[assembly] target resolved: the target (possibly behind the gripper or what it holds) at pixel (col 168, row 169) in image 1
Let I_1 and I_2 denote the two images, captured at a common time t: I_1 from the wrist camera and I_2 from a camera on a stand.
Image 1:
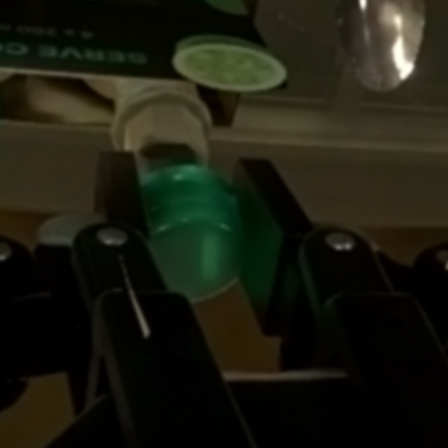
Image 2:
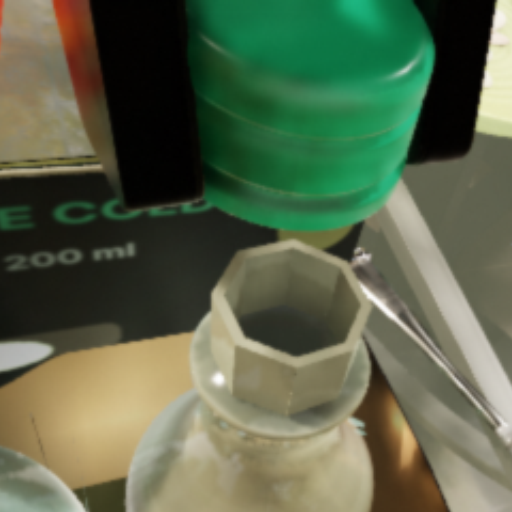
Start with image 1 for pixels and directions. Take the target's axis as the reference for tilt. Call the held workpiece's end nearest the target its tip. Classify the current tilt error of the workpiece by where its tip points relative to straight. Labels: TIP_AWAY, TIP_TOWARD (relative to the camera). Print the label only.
TIP_AWAY
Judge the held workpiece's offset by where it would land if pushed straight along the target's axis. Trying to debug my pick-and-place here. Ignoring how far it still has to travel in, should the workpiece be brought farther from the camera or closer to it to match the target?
Farther
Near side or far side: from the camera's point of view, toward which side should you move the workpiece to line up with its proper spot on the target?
Far side
